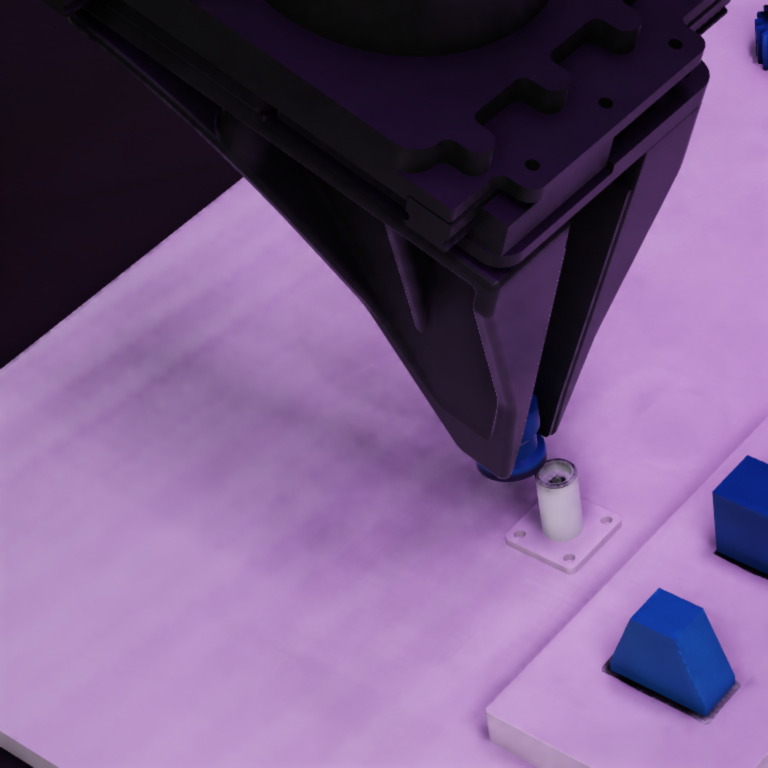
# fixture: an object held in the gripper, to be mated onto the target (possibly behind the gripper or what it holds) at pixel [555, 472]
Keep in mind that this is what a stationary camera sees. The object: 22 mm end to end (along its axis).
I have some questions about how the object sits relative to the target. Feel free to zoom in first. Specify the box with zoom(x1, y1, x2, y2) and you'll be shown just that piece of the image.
zoom(410, 370, 610, 570)
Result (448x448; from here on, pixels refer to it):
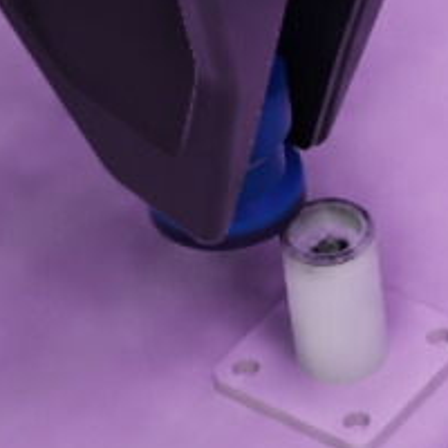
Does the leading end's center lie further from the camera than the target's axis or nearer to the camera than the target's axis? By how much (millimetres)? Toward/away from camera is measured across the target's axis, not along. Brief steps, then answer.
Leading end at (227, 201), target at (326, 228)
Gap along the axis ≈ 2.2 mm
Pushed straight on, it lands at (229, 219)
Its miss has a component of 22.2 px further from the camera
Scale that way ≈ 7.8 px/mm
Offset = 22.2 / 7.8 = 2.8 mm
Answer: further, 2.8 mm
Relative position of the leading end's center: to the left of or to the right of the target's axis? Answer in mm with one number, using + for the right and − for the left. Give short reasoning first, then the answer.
Leading end at (227, 201), target at (326, 228)
Gap along the axis ≈ 2.2 mm
Pushed straight on, it lands at (229, 219)
Its miss has a component of 94.5 px to the left
Scale that way ≈ 11.41 px/mm
Offset = 94.5 / 11.41 = 8.3 mm
Answer: -8.3
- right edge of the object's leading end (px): (307, 190)
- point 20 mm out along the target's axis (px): (304, 58)
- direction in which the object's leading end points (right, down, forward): [0.14, 0.76, 0.63]
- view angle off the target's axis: 47 degrees
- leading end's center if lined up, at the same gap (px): (324, 210)
